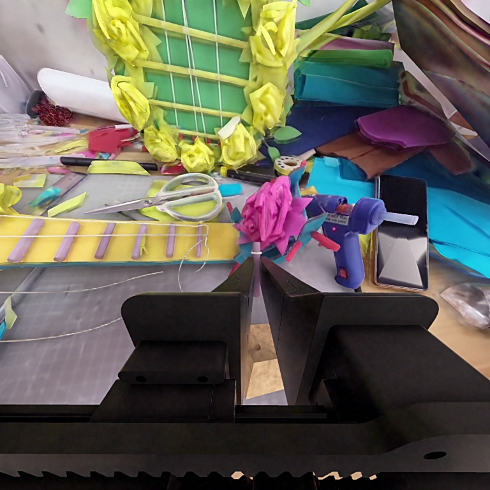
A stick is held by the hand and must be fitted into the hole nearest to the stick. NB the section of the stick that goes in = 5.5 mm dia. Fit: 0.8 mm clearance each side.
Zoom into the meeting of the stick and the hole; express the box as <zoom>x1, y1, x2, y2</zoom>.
<zoom>200, 250, 330, 380</zoom>
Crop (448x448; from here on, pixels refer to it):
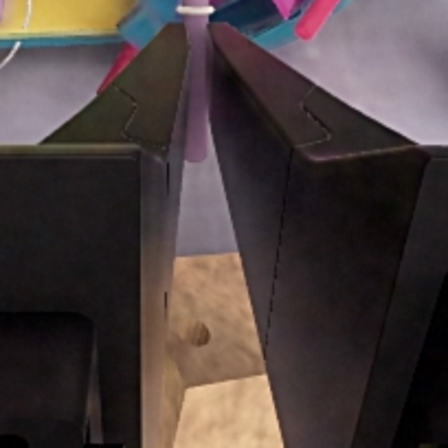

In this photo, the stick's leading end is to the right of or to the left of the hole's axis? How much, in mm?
Left, 7.3 mm

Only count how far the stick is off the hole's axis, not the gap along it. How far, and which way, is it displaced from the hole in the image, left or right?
7.3 mm left

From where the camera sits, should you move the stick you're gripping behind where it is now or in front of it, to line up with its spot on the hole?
In front

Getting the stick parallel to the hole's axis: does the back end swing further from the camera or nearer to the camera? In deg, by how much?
Nearer, 4 degrees

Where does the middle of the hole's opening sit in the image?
(193, 331)

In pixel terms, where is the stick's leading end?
(194, 159)

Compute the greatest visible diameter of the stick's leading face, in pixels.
26 px

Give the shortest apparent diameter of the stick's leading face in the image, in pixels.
9 px

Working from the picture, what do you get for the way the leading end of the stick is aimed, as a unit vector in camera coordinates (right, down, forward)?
[0.00, 1.00, 0.02]

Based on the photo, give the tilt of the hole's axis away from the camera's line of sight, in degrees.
50 degrees

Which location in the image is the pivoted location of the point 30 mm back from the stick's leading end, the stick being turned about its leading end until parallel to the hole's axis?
(222, 23)

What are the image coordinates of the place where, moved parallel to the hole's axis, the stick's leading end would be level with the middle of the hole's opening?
(164, 305)

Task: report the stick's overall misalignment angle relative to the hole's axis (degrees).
12 degrees
